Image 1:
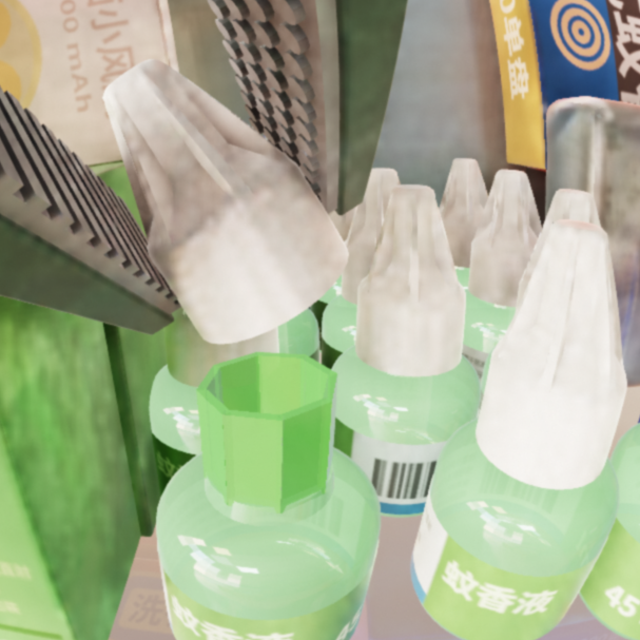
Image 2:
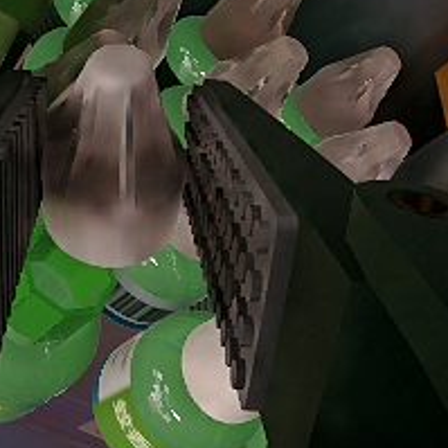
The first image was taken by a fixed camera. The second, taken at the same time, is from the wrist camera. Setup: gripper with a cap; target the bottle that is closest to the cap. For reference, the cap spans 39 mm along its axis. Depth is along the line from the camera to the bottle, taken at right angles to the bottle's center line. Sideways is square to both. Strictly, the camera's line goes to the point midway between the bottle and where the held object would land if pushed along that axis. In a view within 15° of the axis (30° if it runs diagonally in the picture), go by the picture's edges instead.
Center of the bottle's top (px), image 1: [268, 382]
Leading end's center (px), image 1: [272, 289]
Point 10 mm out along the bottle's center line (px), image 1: [266, 319]
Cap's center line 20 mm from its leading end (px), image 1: [203, 181]
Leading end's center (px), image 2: [111, 208]
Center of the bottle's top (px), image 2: [69, 268]
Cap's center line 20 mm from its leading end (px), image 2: [115, 143]
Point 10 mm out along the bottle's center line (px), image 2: [92, 246]
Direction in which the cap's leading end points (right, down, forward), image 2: [-0.03, 0.46, 0.89]
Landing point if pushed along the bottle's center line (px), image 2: [85, 233]
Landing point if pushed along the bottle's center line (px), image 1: [275, 354]

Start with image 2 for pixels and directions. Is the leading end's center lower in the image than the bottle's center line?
No

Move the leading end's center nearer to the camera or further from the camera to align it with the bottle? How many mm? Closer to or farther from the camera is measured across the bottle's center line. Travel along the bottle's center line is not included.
9 mm nearer

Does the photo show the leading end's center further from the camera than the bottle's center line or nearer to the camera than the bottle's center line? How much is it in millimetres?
9 mm further

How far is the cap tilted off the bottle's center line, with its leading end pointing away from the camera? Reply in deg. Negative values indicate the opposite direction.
16

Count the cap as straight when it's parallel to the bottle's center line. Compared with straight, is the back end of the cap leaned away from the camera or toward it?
Toward the camera

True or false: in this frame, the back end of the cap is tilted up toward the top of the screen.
True

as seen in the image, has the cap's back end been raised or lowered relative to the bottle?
it's been raised.
